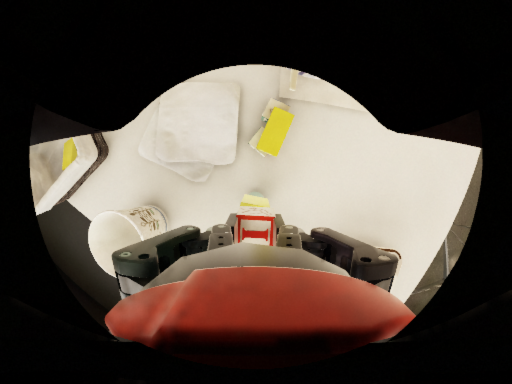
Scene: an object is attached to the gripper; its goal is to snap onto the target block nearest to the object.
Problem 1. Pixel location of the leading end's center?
(256, 223)
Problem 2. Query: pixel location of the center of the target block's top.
(252, 219)
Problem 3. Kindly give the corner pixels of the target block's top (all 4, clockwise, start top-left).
(240, 201), (270, 207), (264, 236), (235, 230)
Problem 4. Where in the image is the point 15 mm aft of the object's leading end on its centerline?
(255, 228)
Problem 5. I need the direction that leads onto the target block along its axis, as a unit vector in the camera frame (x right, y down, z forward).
[0.00, -0.13, 0.99]
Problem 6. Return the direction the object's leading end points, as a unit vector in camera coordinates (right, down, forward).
[0.03, -0.16, 0.99]
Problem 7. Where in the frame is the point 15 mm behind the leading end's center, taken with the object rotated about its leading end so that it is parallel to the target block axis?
(256, 227)
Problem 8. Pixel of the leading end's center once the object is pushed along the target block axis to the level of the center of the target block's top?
(256, 217)
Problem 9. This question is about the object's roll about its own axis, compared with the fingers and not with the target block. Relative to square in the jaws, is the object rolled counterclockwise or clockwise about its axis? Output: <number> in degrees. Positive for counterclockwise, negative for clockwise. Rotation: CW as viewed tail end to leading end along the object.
-2
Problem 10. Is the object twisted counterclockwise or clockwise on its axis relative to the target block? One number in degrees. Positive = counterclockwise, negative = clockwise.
9
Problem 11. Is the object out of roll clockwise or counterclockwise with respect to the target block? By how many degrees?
9° counterclockwise
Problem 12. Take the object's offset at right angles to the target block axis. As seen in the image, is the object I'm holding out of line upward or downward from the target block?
upward
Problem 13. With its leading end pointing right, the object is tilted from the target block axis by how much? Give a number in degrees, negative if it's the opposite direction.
1
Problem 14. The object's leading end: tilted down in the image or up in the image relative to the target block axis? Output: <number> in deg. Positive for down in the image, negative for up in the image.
-2
